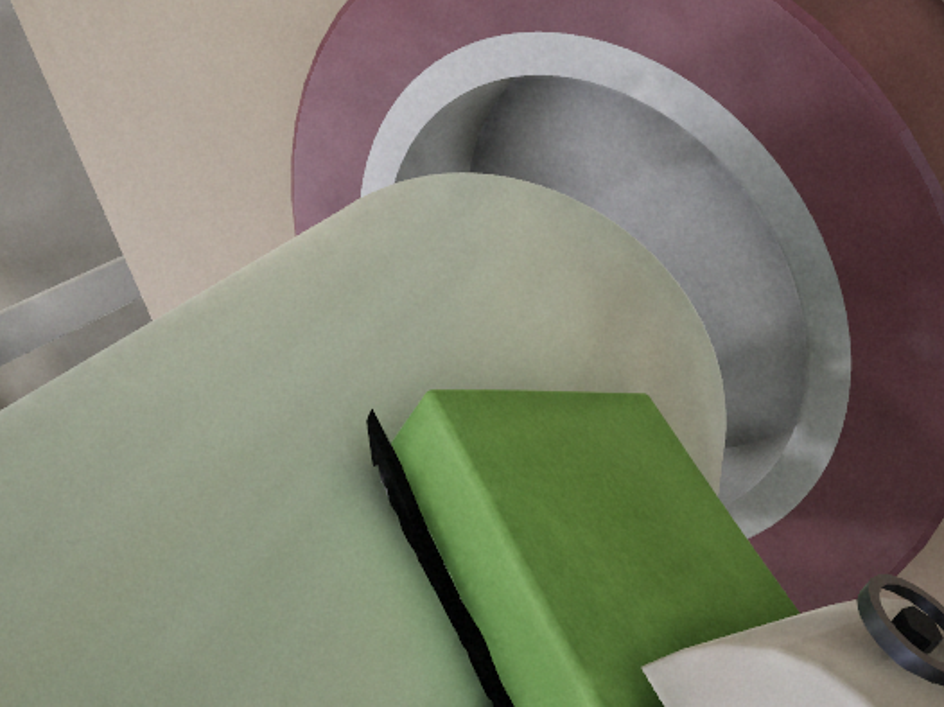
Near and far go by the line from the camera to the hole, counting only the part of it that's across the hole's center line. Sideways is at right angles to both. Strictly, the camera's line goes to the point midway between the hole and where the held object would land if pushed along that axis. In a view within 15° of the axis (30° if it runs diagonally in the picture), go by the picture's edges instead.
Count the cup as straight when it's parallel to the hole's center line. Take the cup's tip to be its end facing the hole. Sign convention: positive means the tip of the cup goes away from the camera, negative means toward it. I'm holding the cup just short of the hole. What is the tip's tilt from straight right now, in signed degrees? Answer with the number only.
15
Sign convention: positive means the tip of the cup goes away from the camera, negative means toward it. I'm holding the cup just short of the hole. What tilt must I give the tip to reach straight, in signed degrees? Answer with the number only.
-15
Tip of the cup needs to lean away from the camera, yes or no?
No
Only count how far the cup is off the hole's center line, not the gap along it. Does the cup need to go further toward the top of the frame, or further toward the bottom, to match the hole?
Further toward the top
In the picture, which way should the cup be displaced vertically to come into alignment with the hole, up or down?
Up
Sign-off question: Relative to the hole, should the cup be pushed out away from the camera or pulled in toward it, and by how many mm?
In toward the camera, 4.4 mm
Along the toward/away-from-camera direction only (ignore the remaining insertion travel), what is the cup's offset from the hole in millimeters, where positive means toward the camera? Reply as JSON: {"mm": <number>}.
{"mm": -4.4}
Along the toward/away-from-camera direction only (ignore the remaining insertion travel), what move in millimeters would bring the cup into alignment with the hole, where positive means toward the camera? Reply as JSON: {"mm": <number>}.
{"mm": 4.4}
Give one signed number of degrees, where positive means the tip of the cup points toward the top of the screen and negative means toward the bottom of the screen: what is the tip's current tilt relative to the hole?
10
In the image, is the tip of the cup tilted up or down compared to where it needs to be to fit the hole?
up
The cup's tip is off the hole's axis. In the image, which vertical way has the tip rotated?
Up
